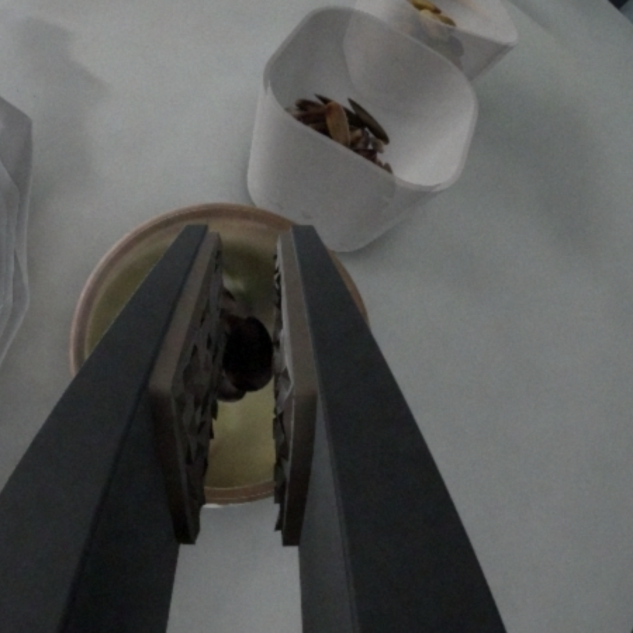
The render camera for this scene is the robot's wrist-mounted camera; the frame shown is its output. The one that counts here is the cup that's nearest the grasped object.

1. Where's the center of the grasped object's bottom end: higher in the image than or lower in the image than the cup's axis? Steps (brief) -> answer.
Leading end at (249,354), cup at (226,345)
Gap along the axis ≈ 3.6 mm
Pushed straight in, it lands at (247,356)
Its miss has a component of 10.5 px down in the image
Scale that way ≈ 4.83 px/mm
Offset = 10.5 / 4.83 = 2.2 mm
Answer: lower

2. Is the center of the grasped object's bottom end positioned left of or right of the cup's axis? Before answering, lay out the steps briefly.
Leading end at (249,354), cup at (226,345)
Gap along the axis ≈ 3.6 mm
Pushed straight in, it lands at (247,356)
Its miss has a component of 20.6 px right
Scale that way ≈ 4.85 px/mm
Offset = 20.6 / 4.85 = 4.2 mm
Answer: right
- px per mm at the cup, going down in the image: 4.8
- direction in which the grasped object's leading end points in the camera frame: [-0.05, 0.07, 1.00]
